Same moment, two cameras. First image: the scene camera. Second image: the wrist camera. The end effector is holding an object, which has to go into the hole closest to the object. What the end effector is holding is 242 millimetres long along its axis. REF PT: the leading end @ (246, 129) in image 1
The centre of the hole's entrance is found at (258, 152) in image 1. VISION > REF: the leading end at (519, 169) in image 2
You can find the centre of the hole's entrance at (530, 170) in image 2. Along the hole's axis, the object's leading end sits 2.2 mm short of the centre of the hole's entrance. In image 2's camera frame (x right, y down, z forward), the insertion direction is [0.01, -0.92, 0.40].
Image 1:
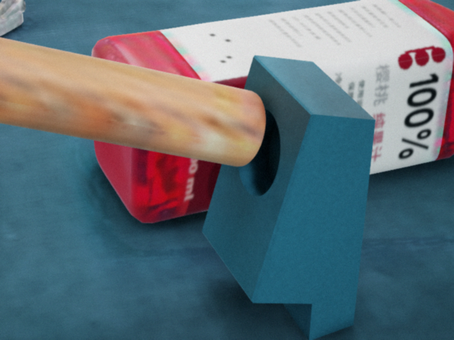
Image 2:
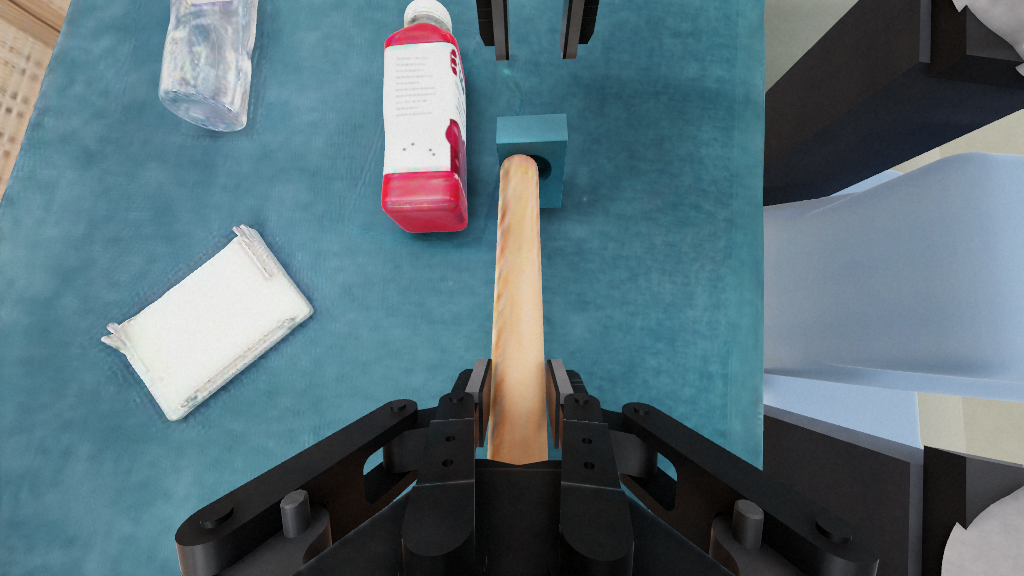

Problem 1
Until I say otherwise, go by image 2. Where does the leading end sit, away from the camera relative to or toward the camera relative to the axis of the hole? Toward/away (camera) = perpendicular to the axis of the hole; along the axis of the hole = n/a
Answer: Toward
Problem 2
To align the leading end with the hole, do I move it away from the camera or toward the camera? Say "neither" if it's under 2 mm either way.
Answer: Away
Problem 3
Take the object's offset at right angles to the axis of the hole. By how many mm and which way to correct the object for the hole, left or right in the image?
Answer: 8 mm right
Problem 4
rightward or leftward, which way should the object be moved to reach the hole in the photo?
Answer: rightward
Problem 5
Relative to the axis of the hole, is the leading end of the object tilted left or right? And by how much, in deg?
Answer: 0°
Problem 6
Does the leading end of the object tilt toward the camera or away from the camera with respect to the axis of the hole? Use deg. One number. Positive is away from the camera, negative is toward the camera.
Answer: 6
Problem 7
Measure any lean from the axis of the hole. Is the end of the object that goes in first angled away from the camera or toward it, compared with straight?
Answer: away
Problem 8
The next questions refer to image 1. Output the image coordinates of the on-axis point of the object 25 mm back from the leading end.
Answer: (181, 116)
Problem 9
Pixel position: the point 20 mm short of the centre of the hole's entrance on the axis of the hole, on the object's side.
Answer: (204, 148)
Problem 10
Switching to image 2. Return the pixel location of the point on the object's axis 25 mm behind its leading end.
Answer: (519, 195)
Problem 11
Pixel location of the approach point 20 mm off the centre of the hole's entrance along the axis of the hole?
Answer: (531, 193)
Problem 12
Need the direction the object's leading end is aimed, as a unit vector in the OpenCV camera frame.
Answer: [0.01, -0.87, 0.50]
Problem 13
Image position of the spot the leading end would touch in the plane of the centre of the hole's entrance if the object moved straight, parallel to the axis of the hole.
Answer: (519, 166)
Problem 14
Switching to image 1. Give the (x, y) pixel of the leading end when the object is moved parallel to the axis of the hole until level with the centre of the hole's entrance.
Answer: (252, 130)
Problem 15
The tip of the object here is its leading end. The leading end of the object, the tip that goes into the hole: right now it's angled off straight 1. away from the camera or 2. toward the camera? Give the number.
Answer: 1
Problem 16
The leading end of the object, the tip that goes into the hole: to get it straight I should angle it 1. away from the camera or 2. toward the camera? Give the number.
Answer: 2
